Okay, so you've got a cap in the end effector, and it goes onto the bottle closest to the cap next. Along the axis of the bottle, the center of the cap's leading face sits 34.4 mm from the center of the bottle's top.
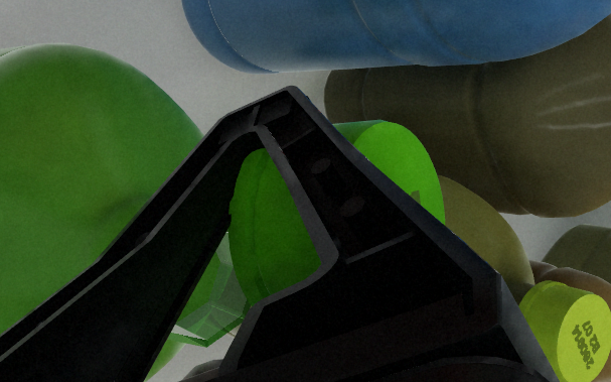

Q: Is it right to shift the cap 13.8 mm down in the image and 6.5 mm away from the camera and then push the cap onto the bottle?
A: No. Swing the cap's tail end 12.0° down in the image and 13.3° towards the camera, pivoting on its leading end. Then make that move, and guide it straight on.
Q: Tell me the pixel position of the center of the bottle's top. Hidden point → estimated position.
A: [203, 282]
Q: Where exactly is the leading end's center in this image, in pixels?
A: [300, 227]
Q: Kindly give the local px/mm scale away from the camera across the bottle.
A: 4.5
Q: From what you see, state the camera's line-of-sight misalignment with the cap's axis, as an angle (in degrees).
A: 51.1
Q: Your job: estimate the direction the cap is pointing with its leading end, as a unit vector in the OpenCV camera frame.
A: [-0.80, 0.06, 0.60]
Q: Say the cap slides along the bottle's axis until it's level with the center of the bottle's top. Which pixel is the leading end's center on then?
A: [197, 204]
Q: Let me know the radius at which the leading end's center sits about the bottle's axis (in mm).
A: 15.3
